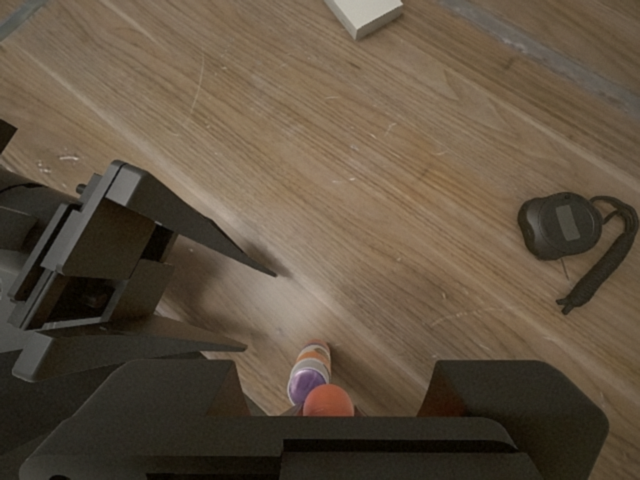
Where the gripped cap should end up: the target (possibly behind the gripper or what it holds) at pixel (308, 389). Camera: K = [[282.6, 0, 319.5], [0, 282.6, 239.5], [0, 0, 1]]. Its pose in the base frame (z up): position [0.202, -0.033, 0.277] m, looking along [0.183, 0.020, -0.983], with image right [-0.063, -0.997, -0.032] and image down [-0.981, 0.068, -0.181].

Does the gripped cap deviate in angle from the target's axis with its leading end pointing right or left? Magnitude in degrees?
Left, 1°
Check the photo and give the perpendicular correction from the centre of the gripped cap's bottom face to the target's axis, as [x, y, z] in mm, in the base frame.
[7.9, 11.4, 0.0]
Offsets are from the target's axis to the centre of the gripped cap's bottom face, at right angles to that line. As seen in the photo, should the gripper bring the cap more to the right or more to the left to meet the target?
It should bring it more to the left.
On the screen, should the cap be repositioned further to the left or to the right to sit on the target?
It should be repositioned further to the left.
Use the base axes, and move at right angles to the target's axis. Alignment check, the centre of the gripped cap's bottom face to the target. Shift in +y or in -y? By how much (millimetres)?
+y, 11.4 mm
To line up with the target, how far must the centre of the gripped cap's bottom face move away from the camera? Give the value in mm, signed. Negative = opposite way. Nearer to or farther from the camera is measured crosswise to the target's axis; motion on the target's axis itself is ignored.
-5.8
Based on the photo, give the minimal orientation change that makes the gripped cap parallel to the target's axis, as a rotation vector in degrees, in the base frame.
[-1, 5, 0]
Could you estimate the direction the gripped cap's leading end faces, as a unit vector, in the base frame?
[0.08, 0.01, -1.00]
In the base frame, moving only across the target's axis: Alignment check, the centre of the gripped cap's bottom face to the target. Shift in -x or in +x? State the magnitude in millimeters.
+x, 7.9 mm
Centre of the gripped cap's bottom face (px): [328, 409]
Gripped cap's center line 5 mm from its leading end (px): [328, 414]
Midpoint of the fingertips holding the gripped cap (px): [326, 411]
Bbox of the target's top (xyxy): [287, 367, 328, 412]
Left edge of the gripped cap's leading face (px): [303, 406]
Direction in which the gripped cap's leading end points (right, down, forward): [0.02, 0.10, 0.99]
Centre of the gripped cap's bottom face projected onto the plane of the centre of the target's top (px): [328, 402]
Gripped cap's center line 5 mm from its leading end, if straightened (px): [328, 413]
